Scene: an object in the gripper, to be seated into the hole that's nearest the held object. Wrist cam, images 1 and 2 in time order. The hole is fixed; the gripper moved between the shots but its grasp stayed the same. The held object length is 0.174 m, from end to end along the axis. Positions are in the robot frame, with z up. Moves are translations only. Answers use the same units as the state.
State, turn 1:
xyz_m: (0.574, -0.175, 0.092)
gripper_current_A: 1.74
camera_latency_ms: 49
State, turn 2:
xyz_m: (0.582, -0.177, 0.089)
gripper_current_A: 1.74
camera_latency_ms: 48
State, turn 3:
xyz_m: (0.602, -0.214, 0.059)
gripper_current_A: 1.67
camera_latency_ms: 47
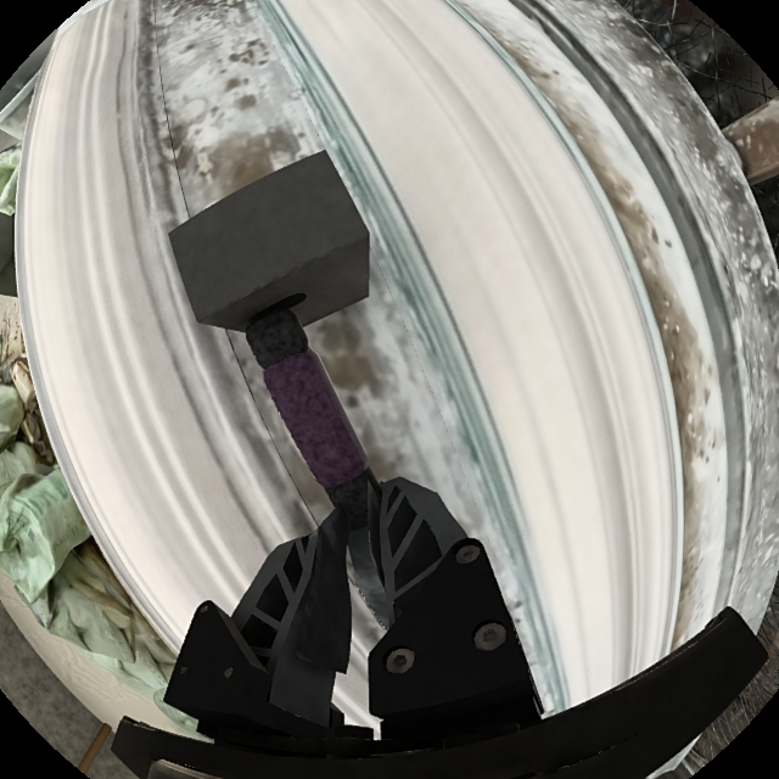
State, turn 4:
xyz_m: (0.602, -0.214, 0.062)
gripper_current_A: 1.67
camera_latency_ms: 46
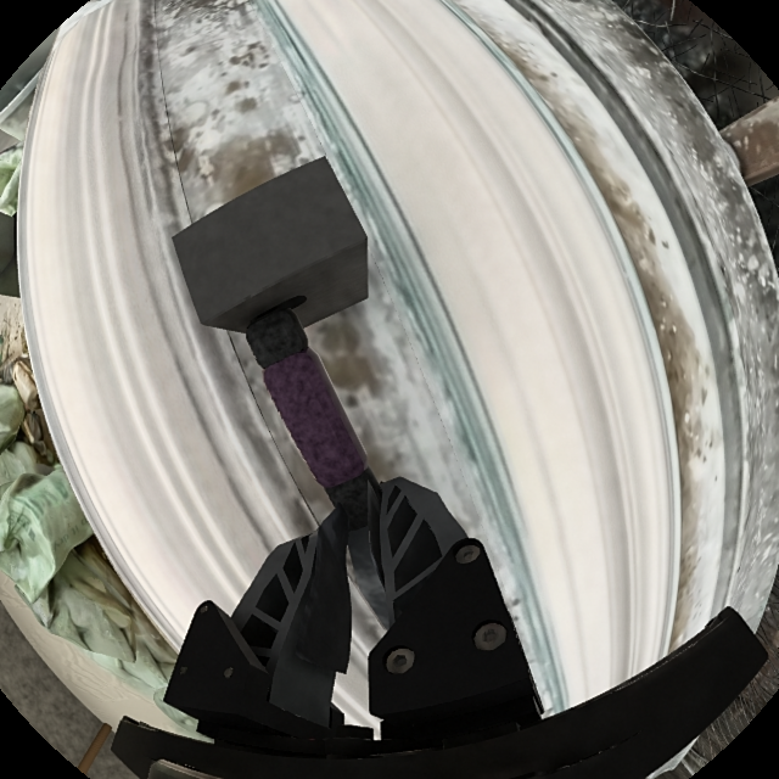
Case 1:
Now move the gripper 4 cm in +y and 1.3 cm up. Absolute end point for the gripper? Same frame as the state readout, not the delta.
(0.602, -0.174, 0.075)
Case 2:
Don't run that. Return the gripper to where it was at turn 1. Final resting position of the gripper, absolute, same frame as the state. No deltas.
(0.574, -0.175, 0.092)
